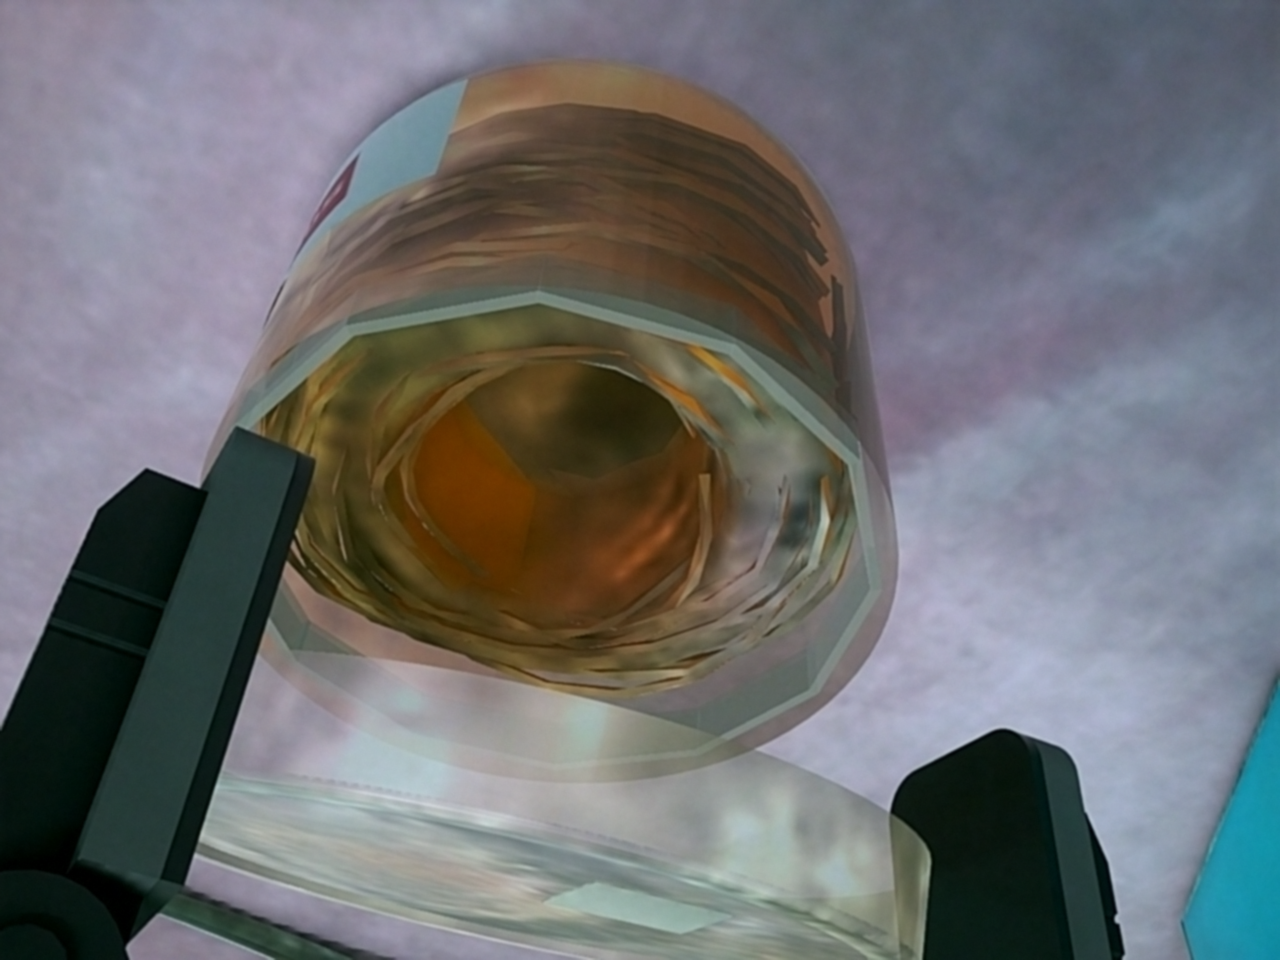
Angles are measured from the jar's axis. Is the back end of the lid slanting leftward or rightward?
It slants leftward.

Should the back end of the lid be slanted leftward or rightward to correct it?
It should be slanted rightward.

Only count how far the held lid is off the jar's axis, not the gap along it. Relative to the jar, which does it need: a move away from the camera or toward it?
toward

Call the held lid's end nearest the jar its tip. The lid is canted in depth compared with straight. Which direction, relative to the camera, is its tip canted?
Toward the camera

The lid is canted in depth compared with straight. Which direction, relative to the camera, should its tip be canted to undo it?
Away from the camera

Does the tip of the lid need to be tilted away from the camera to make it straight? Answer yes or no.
yes
